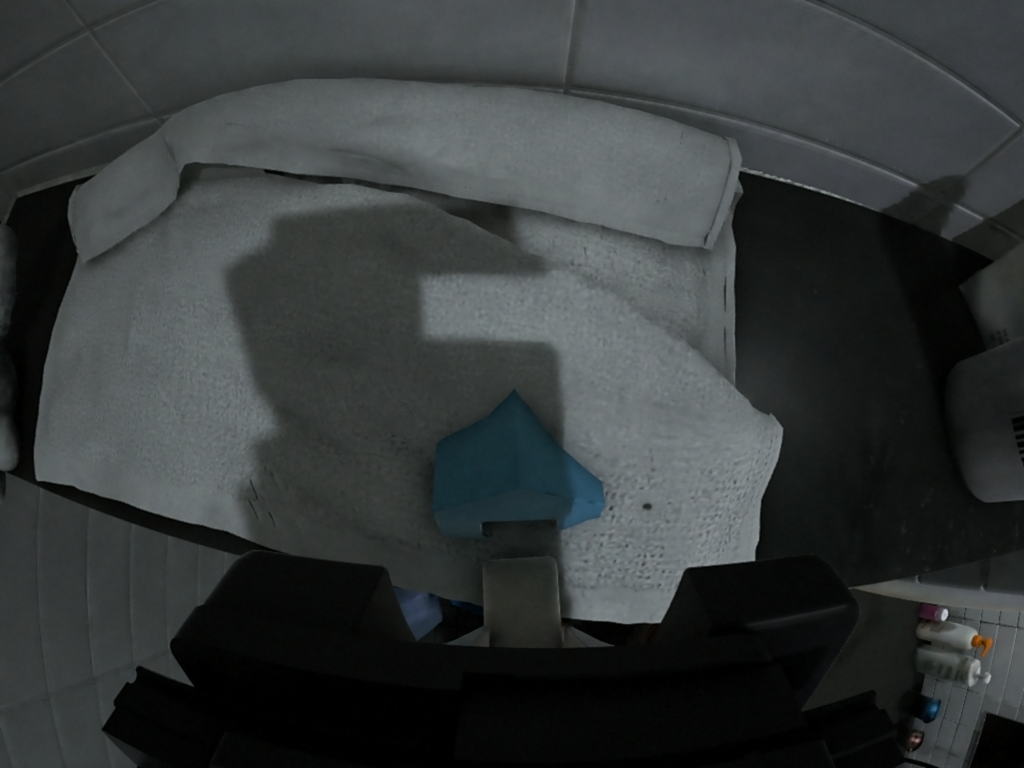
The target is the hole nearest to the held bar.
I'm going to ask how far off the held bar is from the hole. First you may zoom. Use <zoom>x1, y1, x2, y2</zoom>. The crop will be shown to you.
<zoom>400, 450, 630, 680</zoom>
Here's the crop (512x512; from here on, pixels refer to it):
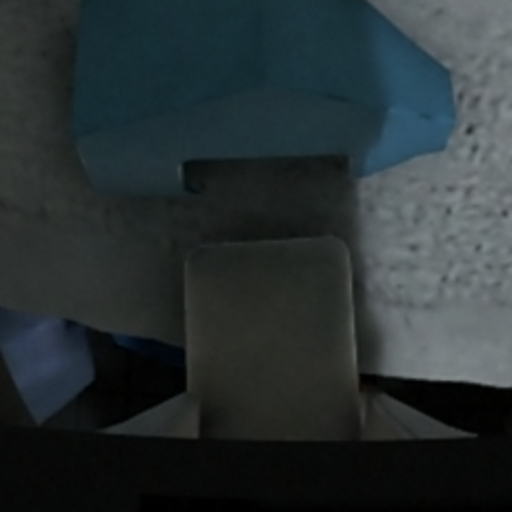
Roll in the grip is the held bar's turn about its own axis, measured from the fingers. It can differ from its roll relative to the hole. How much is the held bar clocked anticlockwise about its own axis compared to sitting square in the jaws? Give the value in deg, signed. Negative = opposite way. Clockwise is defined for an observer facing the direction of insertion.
6.7
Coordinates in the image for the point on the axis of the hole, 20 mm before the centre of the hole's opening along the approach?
[270, 292]
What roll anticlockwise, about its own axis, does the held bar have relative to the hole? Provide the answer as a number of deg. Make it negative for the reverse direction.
7.2
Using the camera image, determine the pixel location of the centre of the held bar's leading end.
[268, 248]
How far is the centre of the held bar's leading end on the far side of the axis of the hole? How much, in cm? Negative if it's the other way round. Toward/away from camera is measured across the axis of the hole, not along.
0.3
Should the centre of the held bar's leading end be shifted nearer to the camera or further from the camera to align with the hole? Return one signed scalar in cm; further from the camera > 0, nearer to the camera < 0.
-0.3
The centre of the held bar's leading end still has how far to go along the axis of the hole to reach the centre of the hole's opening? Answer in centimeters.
1.2 cm
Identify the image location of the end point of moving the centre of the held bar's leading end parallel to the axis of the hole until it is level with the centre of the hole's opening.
[265, 182]
